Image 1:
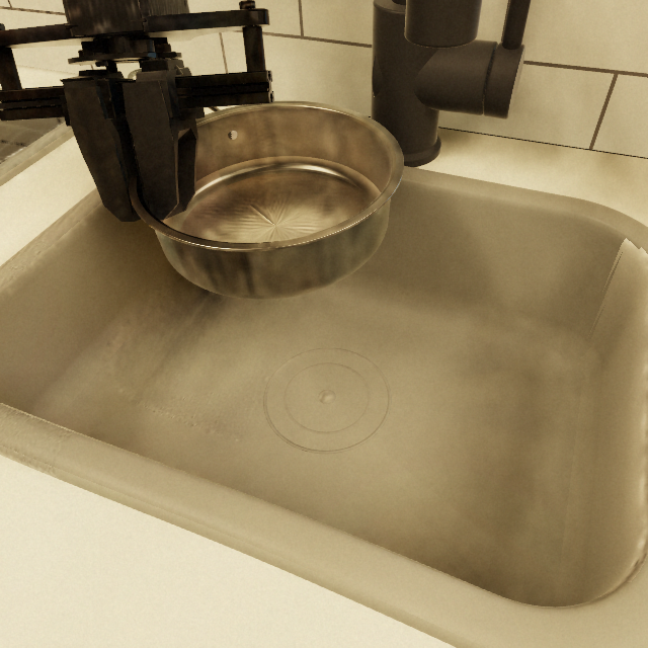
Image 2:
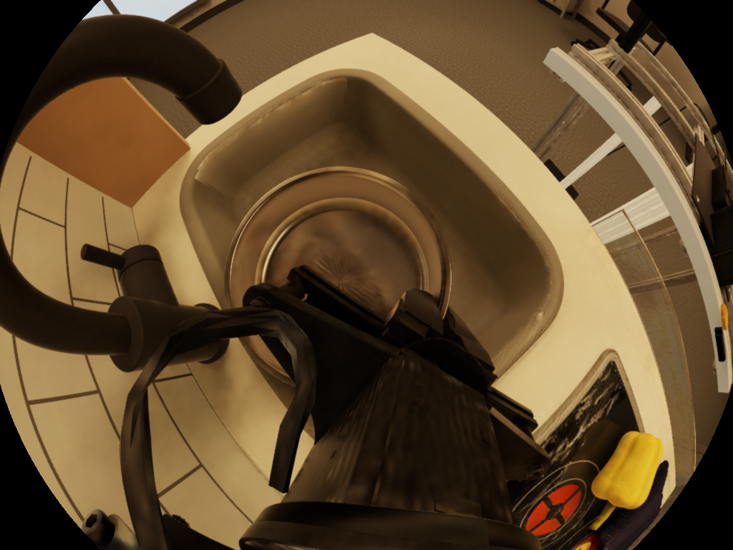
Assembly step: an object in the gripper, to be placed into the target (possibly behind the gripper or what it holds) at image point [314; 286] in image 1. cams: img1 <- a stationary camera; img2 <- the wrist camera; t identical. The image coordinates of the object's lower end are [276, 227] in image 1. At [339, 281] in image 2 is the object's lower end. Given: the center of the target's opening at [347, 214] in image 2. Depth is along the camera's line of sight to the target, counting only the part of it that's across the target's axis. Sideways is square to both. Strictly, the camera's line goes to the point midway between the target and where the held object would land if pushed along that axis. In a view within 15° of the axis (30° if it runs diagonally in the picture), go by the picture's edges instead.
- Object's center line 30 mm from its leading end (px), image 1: [266, 160]
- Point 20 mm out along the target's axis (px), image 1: [311, 242]
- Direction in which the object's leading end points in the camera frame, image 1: [0.06, 0.68, 0.73]
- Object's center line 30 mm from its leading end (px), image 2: [329, 270]
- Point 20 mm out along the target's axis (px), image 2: [343, 197]
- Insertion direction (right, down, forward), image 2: [0.04, 0.17, 0.98]
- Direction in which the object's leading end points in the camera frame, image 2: [0.03, 0.17, 0.98]
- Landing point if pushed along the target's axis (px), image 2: [340, 282]
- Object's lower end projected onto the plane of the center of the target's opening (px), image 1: [276, 230]

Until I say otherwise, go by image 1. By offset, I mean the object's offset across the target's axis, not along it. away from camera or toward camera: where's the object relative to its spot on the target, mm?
away from camera, 35.6 mm

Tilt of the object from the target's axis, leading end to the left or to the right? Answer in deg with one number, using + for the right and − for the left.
1

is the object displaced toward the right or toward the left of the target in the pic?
toward the left

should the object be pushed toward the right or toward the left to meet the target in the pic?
toward the right
